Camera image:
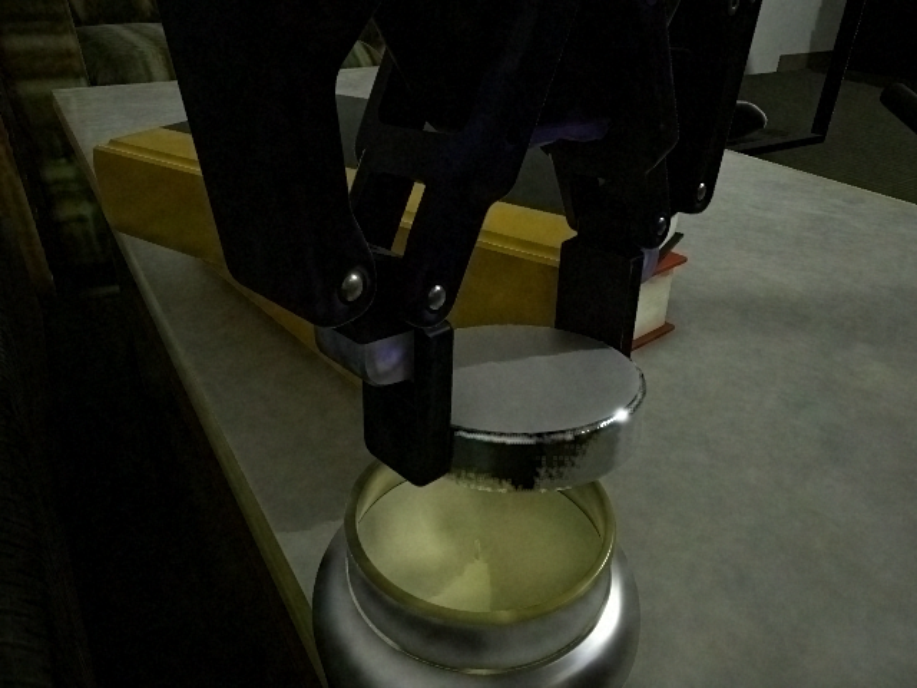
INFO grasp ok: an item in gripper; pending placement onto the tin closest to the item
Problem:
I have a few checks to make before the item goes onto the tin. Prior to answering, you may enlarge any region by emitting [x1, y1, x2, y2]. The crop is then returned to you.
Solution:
[290, 178, 800, 688]
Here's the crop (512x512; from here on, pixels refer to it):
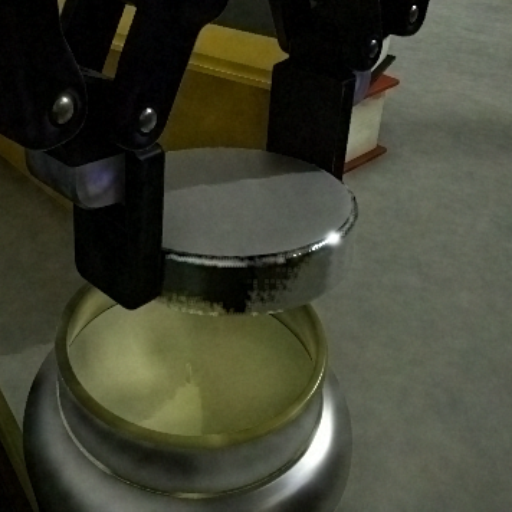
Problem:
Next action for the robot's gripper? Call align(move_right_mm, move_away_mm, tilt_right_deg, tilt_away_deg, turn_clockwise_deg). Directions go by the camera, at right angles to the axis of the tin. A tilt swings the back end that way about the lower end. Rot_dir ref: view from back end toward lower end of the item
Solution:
align(-6.3, -25.8, 2, -7, 0)
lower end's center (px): [223, 241]
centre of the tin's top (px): [191, 329]
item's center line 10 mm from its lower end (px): [224, 206]
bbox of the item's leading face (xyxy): [96, 189, 353, 316]
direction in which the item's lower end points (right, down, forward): [0.01, 0.92, 0.39]
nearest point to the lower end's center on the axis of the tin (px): [192, 310]
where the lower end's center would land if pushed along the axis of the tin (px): [222, 259]
